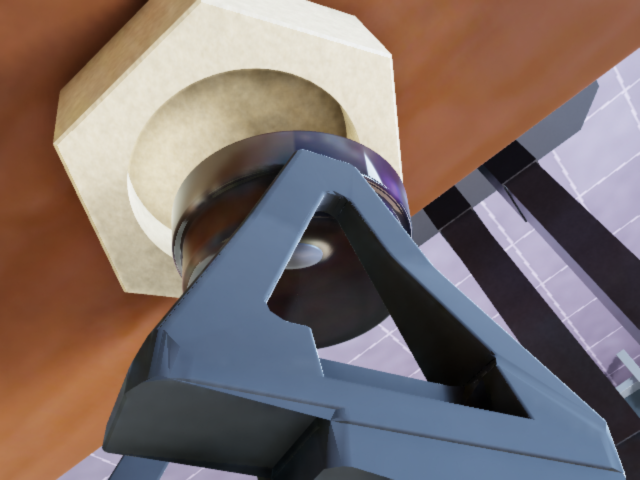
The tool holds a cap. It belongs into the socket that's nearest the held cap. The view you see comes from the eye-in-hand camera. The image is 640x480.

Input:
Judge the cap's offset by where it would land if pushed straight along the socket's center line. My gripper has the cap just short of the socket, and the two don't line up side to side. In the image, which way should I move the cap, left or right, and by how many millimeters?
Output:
Left, 6.7 mm
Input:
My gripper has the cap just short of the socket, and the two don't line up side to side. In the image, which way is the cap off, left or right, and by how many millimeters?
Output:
Right, 6.7 mm
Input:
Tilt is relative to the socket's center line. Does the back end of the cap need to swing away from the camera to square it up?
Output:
No
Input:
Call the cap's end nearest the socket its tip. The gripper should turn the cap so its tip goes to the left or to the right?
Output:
So the tip goes to the left.
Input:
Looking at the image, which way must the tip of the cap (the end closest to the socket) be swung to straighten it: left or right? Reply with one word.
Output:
left
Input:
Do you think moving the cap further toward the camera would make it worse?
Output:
No
